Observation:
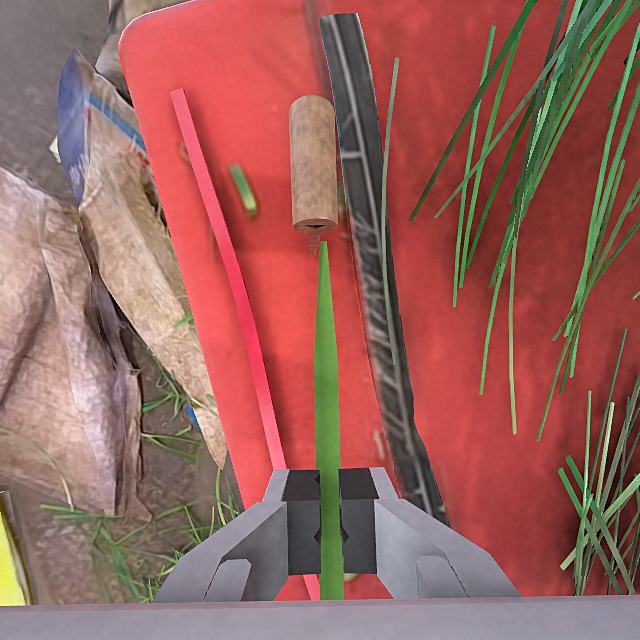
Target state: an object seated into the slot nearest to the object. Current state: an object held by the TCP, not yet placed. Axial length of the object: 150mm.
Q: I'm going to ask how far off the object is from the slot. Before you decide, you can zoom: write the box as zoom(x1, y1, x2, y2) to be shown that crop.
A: zoom(280, 190, 420, 330)
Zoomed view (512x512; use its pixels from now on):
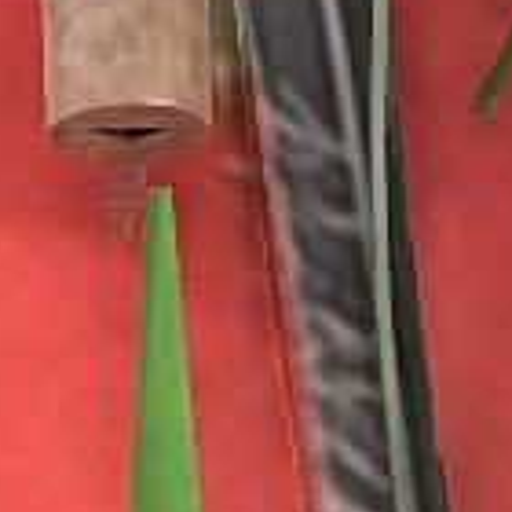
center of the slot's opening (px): [129, 135]
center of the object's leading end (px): [158, 188]
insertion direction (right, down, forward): [-0.03, -1.00, -0.03]
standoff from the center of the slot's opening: 6 mm
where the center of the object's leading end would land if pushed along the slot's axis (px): [155, 118]
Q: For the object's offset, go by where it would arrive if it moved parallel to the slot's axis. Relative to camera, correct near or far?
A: Far
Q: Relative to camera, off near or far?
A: Near
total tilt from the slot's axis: 4°
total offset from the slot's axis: 5 mm
